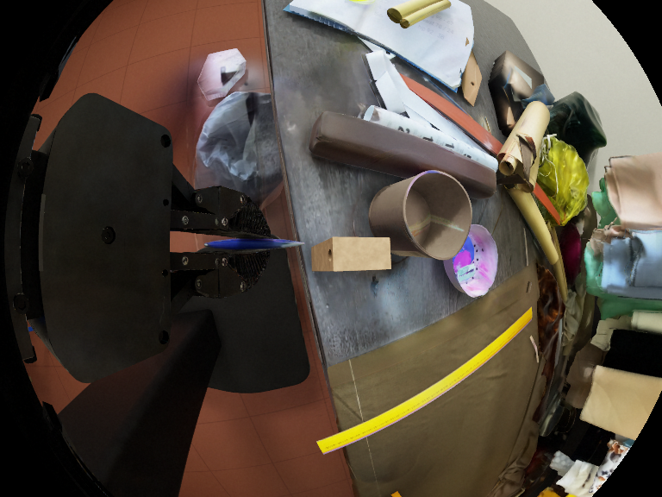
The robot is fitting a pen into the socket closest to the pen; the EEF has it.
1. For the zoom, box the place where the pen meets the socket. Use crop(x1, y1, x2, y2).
crop(250, 200, 350, 300)
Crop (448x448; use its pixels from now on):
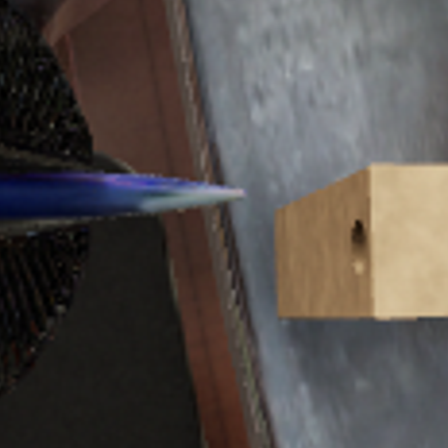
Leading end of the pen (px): (246, 194)
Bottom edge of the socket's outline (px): (358, 273)
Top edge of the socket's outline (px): (358, 218)
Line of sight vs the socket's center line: 74°
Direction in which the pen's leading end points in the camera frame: [0.98, -0.01, 0.19]
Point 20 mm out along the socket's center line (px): (254, 247)
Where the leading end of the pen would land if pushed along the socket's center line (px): (356, 194)
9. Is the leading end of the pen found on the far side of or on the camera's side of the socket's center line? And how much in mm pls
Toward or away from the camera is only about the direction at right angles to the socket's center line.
Unclear from this view: somewhere between 8.0 mm to the camera's side and 4.0 mm to the far side. A closer look or another angle would help.
